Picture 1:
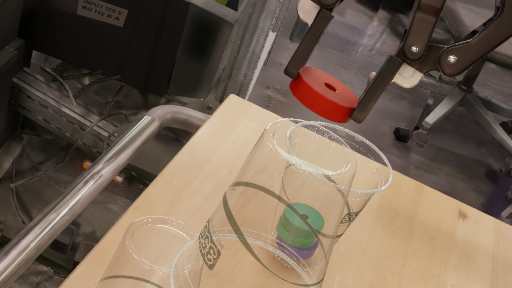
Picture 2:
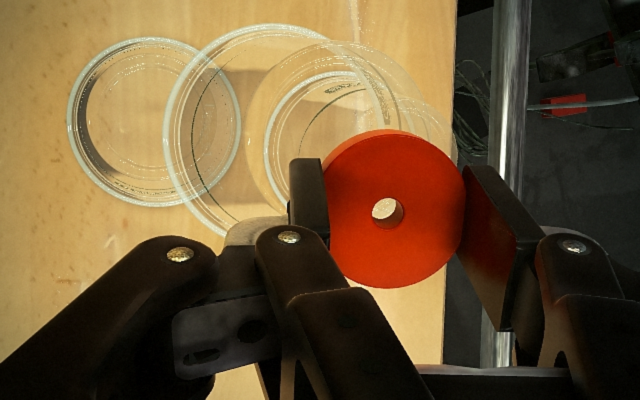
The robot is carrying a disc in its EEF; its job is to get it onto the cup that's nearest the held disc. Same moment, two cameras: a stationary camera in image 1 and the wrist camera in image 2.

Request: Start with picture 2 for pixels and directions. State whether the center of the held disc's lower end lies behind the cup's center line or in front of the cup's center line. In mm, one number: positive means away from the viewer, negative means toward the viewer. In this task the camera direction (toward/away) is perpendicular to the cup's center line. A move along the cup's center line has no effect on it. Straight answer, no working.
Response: 8.7
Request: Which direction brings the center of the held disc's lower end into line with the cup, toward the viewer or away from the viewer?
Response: toward
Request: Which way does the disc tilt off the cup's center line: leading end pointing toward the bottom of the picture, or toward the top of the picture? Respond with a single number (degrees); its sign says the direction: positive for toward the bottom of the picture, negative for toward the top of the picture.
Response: -9
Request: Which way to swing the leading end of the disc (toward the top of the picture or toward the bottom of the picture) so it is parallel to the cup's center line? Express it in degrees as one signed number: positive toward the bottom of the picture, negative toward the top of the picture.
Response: 9
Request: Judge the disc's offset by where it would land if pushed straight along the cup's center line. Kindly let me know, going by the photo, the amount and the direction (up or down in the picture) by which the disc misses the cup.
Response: Down, 14.5 mm
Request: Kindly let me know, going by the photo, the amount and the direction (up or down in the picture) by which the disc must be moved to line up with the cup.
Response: Up, 14.5 mm
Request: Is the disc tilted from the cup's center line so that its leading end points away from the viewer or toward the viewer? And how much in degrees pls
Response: away, 7°
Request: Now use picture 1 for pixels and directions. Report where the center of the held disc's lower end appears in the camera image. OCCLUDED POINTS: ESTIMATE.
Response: (319, 102)
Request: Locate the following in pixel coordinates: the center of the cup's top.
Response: (309, 150)
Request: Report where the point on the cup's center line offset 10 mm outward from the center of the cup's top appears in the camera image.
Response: (316, 135)
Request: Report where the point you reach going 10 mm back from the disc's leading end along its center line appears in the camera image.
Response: (329, 86)
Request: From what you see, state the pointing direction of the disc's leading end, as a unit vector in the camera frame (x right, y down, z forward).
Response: [-0.48, 0.78, 0.41]
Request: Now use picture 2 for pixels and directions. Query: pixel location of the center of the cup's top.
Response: (339, 138)
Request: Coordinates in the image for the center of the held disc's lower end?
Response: (383, 203)
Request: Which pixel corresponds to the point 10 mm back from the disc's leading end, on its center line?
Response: (390, 213)
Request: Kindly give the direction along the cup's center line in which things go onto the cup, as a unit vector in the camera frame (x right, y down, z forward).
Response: [-0.22, -0.09, 0.97]
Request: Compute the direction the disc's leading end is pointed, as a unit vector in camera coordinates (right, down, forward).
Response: [-0.08, -0.22, 0.97]
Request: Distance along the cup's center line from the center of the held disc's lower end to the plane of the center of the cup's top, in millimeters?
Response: 19.7 mm
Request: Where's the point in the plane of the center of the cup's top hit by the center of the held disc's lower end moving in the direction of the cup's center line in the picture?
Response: (361, 196)
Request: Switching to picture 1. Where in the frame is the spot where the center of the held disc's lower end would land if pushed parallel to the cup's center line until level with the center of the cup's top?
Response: (305, 132)
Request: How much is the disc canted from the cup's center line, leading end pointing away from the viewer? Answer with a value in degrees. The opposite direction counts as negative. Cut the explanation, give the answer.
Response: -8
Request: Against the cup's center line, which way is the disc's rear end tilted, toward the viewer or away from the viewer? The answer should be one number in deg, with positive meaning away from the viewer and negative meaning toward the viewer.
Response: 8
